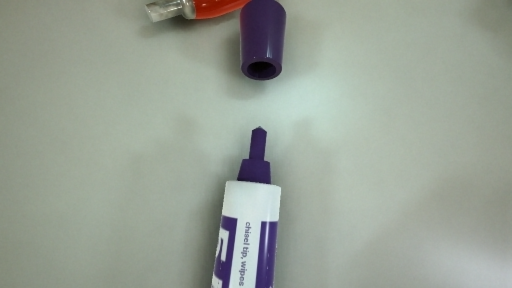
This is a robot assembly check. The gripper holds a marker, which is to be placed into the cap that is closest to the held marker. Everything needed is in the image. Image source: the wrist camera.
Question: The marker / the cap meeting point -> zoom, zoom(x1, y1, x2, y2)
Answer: zoom(170, 0, 450, 280)
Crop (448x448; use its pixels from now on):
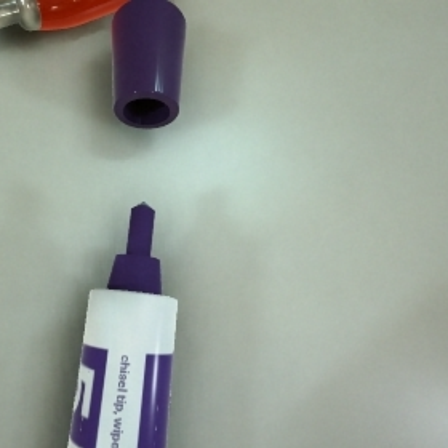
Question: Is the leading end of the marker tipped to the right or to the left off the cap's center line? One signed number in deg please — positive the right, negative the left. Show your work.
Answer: Leading end at (144, 201)
30 mm back along its center line: (127, 353)
If it were straight, that would be at (139, 354)
The difference has a component of 12.3 px to the left
At about 5.37 px/mm, that's 12.3 / 5.37 = 2.3 mm
Its tail end leans asin(2.3 / 30) = 4° that way, so its leading end points to the right
Answer: +4
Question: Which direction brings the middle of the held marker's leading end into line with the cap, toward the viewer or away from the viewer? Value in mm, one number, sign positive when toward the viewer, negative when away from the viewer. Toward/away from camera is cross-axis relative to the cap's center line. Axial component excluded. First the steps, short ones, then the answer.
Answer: Leading end at (144, 201), cap at (146, 112)
Gap along the axis ≈ 23.6 mm
Pushed straight in, it lands at (147, 100)
Its miss has a component of 12.4 px toward the viewer
Scale that way ≈ 2.55 px/mm
Offset = 12.4 / 2.55 = 4.9 mm
Answer: -4.9
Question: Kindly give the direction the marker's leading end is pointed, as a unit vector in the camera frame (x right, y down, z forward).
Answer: [0.11, -0.97, 0.24]
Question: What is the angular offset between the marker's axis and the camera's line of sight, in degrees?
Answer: 71 degrees
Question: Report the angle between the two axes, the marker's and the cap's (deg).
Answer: 4 degrees
